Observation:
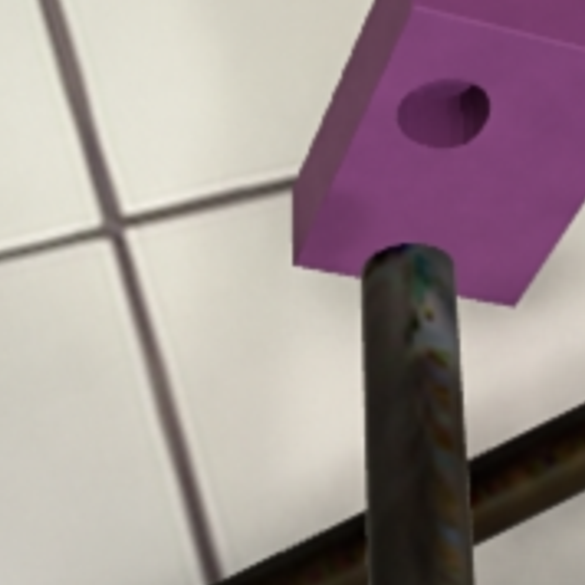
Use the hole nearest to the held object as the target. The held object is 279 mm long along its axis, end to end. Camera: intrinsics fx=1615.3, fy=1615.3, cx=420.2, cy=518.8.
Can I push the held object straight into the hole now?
Not yet. Swing the held object's back end 3° further from the camera, pivoting on its leading end. Move the held object 9.0 mm to the right and 4.5 mm nearer to the camera. Then guide it straight in.
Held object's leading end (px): (409, 275)
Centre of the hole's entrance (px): (445, 114)
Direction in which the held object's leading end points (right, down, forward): [-0.04, -0.84, 0.55]
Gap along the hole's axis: 35.4 mm
